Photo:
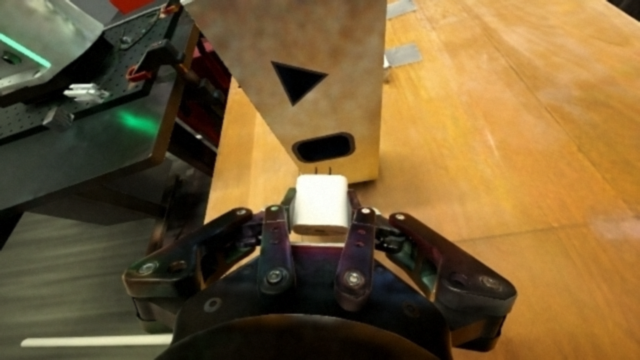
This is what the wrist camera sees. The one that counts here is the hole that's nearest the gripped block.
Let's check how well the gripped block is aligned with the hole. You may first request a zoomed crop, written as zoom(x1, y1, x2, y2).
zoom(240, 100, 400, 260)
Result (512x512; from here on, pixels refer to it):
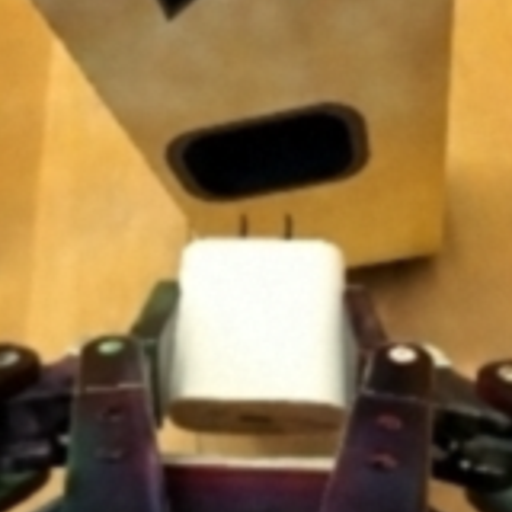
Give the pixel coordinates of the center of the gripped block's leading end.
[266, 218]
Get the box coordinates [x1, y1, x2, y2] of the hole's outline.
[182, 113, 352, 195]
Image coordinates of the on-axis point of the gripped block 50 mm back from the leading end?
[257, 388]
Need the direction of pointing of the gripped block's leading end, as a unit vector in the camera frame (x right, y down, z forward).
[0.05, -0.85, 0.53]
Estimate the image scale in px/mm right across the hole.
3.5
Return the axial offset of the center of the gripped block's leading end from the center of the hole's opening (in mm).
15.9 mm
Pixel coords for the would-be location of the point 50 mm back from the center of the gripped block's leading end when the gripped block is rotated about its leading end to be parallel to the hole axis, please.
[281, 394]
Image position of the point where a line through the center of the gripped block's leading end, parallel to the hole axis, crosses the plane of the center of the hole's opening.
[262, 171]
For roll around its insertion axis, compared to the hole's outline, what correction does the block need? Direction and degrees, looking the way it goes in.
Counterclockwise 10°
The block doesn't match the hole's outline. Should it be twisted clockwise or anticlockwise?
anticlockwise
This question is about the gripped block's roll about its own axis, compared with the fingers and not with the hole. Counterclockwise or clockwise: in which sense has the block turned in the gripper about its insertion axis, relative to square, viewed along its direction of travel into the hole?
Counterclockwise
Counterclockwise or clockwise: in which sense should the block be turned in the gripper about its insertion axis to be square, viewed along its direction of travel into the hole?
Clockwise
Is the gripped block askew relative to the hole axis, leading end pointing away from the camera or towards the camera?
away
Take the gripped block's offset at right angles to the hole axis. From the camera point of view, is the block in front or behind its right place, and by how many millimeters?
Behind, 6.1 mm
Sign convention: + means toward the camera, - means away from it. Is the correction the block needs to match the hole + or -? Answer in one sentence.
The correction is +.
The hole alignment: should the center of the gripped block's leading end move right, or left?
right
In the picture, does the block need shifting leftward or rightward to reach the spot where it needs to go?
It needs shifting rightward.
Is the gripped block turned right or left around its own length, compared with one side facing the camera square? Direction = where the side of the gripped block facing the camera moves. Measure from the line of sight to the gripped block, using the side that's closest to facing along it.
left
